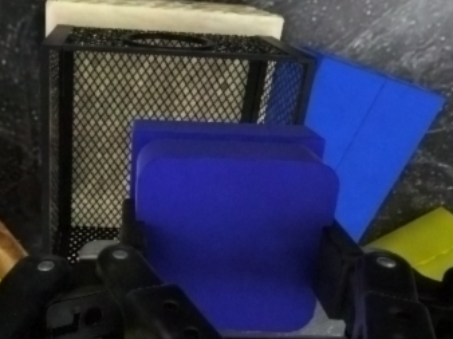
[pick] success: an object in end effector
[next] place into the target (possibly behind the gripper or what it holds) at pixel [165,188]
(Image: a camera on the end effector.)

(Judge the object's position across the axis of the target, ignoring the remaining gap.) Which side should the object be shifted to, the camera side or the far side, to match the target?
The camera side, 6.7 mm.
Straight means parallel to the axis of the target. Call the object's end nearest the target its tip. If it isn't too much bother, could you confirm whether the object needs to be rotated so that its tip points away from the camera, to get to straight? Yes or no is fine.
No
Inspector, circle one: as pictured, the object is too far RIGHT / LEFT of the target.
Right
